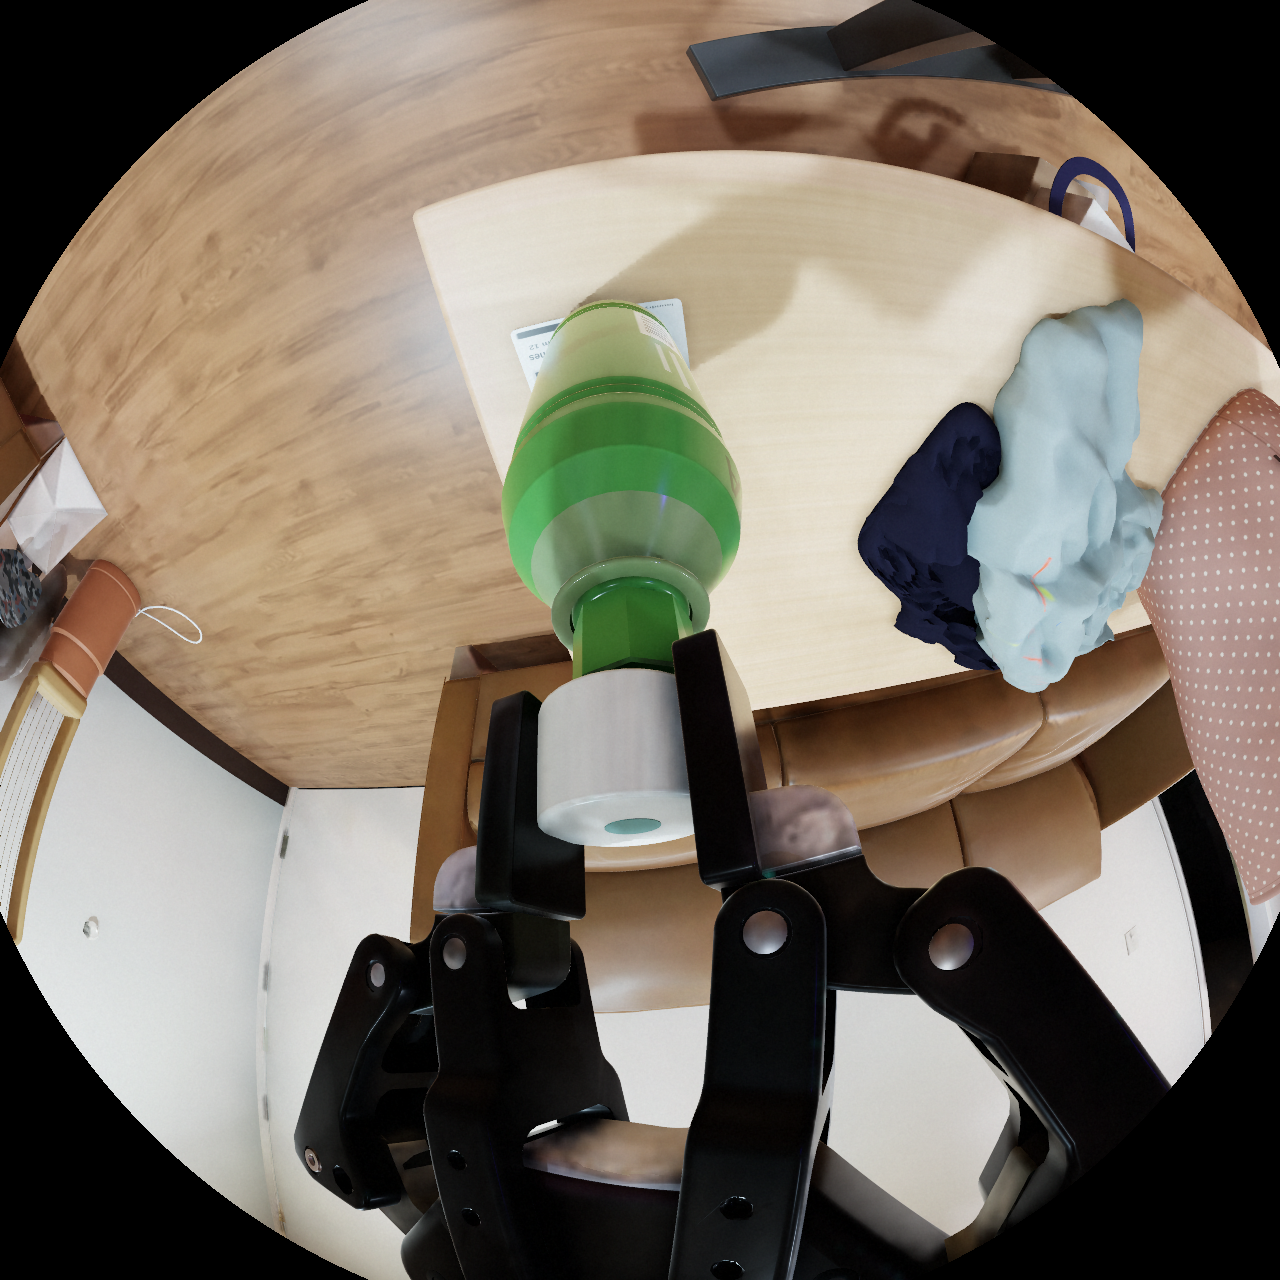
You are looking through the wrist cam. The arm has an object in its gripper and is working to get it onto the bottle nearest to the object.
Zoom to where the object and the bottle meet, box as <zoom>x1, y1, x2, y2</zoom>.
<zoom>450, 600, 790, 940</zoom>
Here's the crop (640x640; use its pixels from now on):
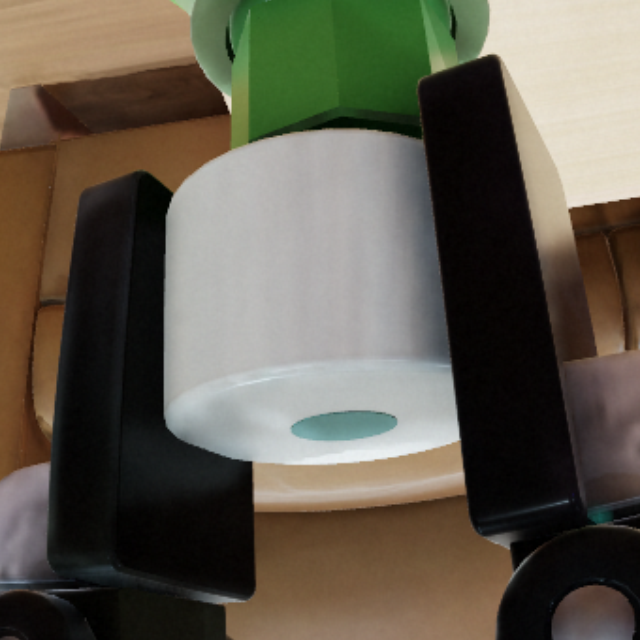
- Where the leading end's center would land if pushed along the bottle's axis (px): (323, 170)
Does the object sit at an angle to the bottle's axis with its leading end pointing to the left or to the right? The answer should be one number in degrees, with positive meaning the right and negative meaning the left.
-1
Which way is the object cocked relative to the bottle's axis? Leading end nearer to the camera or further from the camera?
Nearer
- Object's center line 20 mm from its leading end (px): (343, 419)
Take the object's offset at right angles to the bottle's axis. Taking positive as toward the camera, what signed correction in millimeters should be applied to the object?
-2 mm
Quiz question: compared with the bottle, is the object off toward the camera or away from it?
Toward it
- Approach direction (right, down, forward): [-0.07, -0.77, 0.63]
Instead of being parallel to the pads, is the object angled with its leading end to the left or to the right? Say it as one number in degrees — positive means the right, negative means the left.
0
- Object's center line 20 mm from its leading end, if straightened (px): (339, 417)
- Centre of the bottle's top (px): (352, 180)
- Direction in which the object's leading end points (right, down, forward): [-0.09, -0.79, 0.61]
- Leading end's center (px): (326, 214)
